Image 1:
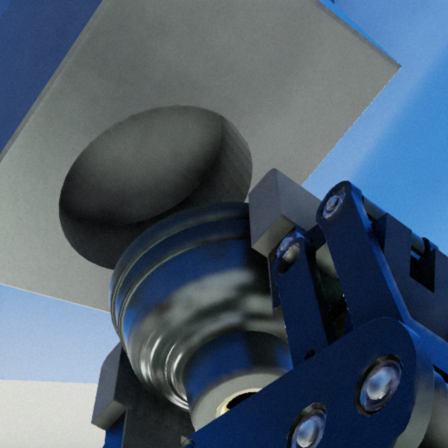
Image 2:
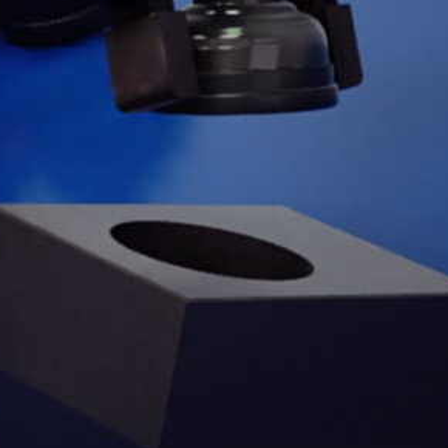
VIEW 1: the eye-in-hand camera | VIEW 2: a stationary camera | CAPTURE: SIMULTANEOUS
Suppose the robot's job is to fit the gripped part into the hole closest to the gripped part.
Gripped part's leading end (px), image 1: [216, 286]
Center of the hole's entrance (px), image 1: [160, 194]
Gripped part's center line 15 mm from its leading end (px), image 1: [231, 341]
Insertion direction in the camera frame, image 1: [-0.43, -0.65, 0.63]
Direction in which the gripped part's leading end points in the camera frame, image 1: [-0.22, -0.65, 0.73]
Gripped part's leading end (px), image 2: [241, 108]
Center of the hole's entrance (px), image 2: [212, 249]
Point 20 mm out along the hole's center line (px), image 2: [229, 159]
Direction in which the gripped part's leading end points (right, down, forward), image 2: [0.02, 1.00, 0.06]
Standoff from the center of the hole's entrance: 31.2 mm
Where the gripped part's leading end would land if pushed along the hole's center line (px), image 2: [213, 249]
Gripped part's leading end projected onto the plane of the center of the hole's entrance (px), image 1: [160, 191]
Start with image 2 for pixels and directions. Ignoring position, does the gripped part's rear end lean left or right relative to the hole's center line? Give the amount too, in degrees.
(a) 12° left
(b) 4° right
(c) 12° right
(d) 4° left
a
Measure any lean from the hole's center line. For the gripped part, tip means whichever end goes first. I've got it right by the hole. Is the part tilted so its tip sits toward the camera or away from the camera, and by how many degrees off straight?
Tip toward the camera, 6°
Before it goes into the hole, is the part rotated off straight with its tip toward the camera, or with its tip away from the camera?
It's rotated with its tip toward the camera.
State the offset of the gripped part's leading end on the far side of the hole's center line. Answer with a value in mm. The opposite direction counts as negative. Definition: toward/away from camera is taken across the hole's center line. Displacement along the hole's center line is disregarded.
0.7
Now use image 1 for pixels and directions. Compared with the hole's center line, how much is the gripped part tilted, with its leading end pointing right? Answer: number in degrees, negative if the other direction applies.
11
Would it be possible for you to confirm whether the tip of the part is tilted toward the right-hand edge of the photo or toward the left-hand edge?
It is tilted toward the right-hand edge.
